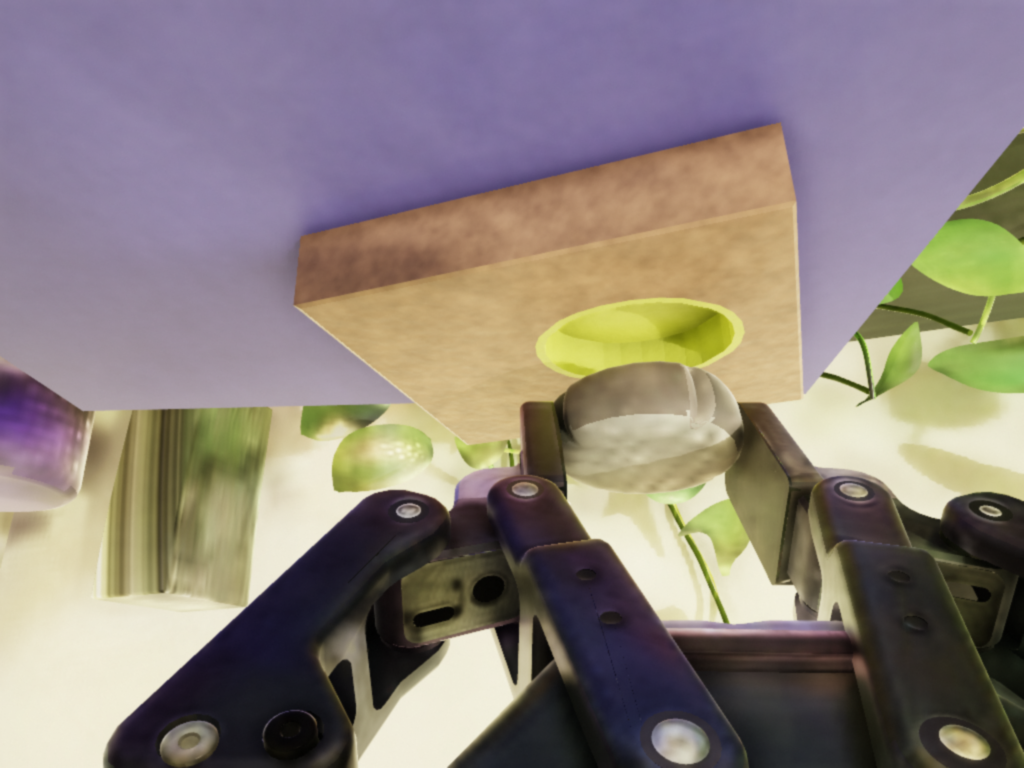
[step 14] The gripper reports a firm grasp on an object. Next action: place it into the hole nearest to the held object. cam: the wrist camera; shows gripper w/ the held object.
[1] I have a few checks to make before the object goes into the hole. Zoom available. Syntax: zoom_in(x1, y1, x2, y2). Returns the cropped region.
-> zoom_in(380, 190, 750, 560)
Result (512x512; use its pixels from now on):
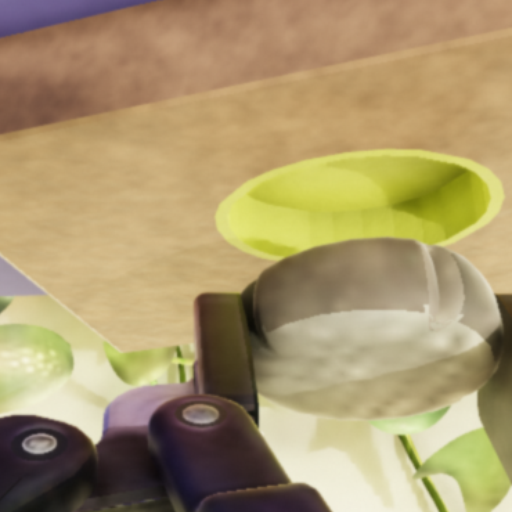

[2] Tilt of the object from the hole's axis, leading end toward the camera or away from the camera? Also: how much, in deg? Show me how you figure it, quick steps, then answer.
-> Leading end at [358, 292]
10 mm back along its center line: [364, 346]
If it were straight, that would be at [363, 352]
The difference has a component of 4.3 px toward the camera
At about 2.14 px/mm, that's 4.3 / 2.14 = 2.0 mm
Its tail end leans asin(2.0 / 10) = 12° that way, so its leading end points away from the camera
Answer: away, 12 degrees

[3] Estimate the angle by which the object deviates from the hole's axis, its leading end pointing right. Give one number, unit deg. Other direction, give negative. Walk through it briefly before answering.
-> Leading end at [358, 292]
10 mm back along its center line: [364, 346]
If it were straight, that would be at [363, 352]
The difference has a component of 1.1 px right
At about 6.62 px/mm, that's 1.1 / 6.62 = 0.2 mm
Its tail end leans asin(0.2 / 10) = 1° that way, so its leading end points left
Answer: -1

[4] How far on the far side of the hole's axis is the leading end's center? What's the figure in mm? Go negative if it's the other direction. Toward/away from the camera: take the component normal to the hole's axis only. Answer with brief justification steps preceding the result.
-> Leading end at [358, 292], hole at [357, 213]
Gap along the axis ≈ 13.7 mm
Pushed straight in, it lands at [351, 214]
Its miss has a component of 0.3 px away from the camera
Scale that way ≈ 2.71 px/mm
Offset = 0.3 / 2.71 = 0.1 mm
Answer: 0.1
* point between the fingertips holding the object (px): [357, 344]
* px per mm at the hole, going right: 6.2
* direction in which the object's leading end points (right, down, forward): [0.00, -0.82, 0.58]
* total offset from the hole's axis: 1.0 mm
